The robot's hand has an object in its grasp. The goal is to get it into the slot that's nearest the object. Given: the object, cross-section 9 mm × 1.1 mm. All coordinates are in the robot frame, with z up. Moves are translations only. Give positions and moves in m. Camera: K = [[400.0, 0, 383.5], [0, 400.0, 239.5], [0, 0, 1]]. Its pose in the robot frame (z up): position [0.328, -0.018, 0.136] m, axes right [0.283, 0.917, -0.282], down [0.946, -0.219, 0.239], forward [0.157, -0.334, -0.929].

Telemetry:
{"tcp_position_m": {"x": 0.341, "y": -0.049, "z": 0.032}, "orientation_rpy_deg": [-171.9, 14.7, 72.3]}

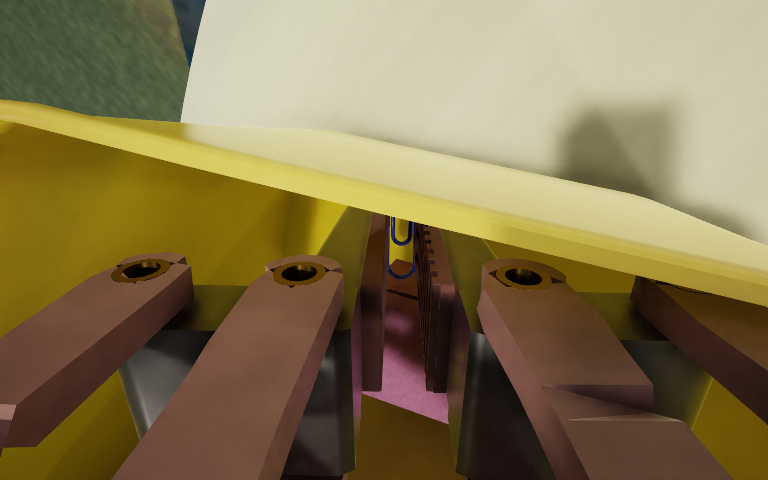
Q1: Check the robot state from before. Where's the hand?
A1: {"x": 0.341, "y": -0.049, "z": 0.032}
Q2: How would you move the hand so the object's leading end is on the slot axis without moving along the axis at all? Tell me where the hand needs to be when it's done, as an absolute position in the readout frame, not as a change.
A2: {"x": 0.342, "y": -0.048, "z": 0.031}
